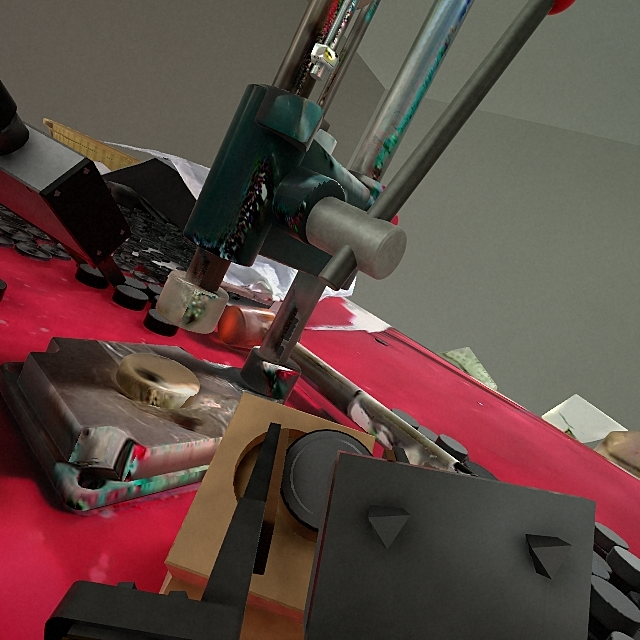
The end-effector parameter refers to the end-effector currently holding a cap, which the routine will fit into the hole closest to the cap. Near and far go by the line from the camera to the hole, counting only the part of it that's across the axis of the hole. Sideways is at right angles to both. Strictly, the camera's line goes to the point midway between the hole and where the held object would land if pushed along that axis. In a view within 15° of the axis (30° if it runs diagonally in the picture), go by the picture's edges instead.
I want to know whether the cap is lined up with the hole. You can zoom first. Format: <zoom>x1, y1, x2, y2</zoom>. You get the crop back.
<zoom>160, 320, 480, 640</zoom>
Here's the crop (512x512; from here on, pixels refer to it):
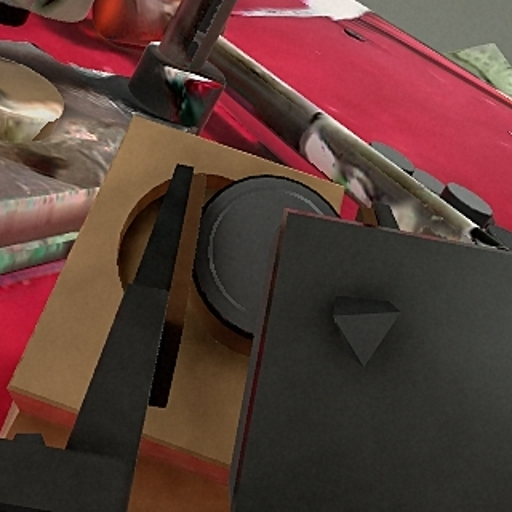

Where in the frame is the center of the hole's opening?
(202, 251)

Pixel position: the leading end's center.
(262, 274)

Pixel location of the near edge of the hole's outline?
(163, 334)

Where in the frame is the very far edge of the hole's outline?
(235, 181)

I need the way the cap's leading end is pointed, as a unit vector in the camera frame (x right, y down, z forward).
[-0.16, 0.64, 0.75]

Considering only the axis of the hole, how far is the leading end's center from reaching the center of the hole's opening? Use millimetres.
5 mm

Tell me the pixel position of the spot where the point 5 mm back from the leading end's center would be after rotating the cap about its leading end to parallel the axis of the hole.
(266, 267)

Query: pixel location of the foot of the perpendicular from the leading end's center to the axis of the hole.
(205, 243)

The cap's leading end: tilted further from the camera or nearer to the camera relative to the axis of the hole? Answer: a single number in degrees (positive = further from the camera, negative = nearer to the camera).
-0.7

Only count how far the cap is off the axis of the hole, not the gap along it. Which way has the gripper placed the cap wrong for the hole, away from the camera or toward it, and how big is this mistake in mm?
Toward the camera, 1 mm.

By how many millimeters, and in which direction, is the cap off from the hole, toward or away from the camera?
1 mm toward the camera

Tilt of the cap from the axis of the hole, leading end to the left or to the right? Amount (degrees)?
Right, 0.6 degrees
